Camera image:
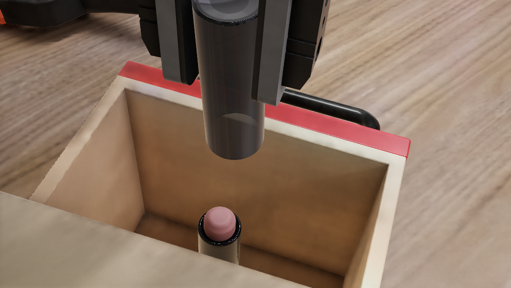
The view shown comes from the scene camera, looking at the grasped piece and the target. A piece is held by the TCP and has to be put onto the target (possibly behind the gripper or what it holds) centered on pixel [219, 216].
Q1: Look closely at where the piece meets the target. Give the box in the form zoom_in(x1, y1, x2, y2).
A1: zoom_in(100, 20, 350, 270)
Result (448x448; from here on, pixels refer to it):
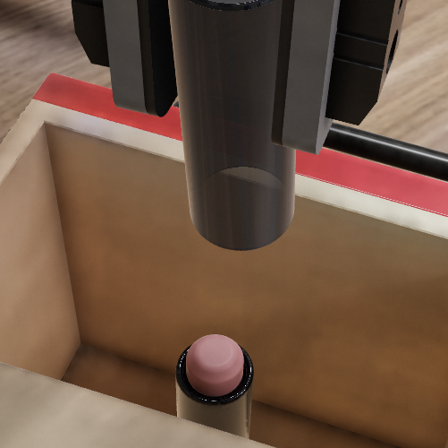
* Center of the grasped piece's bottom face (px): (242, 207)
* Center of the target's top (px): (215, 351)
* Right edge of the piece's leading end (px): (294, 207)
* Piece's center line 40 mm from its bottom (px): (235, 46)
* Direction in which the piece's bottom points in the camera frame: [-0.01, 0.57, 0.82]
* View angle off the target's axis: 32°
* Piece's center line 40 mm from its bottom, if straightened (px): (251, 33)
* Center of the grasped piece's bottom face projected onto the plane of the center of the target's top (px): (236, 316)
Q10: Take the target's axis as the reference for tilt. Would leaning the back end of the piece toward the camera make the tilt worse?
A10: Yes
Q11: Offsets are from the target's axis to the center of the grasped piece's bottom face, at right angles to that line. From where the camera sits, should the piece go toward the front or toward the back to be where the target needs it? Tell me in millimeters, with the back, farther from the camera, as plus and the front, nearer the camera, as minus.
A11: -8.6 mm
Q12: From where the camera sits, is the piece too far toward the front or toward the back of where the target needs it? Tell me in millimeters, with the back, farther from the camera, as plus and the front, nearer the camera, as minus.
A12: +8.6 mm
